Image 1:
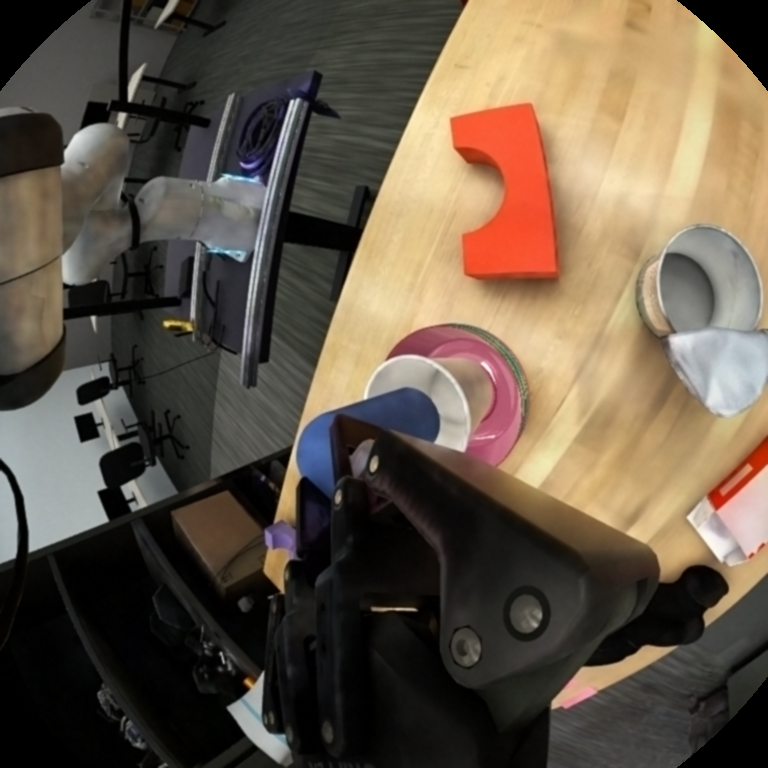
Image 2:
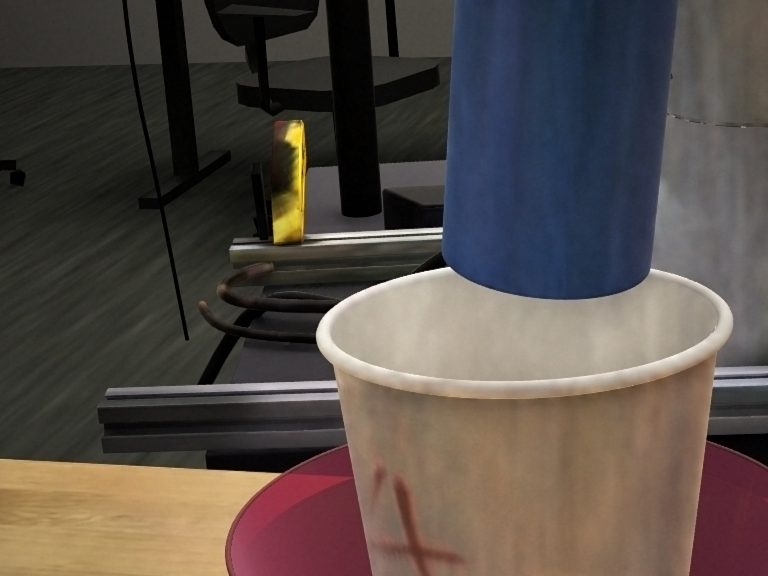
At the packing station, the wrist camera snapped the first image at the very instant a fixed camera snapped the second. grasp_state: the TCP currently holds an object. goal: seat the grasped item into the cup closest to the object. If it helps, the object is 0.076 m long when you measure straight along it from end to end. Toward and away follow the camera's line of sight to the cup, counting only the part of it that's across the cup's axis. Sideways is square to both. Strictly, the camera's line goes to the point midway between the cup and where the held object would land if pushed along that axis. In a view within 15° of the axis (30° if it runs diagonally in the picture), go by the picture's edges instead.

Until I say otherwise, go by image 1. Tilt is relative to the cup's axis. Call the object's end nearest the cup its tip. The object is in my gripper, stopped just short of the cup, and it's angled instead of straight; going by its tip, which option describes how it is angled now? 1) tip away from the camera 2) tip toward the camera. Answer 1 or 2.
1
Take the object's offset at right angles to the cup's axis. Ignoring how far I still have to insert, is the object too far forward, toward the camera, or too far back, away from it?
It's too far forward.
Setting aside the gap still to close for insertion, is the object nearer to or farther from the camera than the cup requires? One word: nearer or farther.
nearer
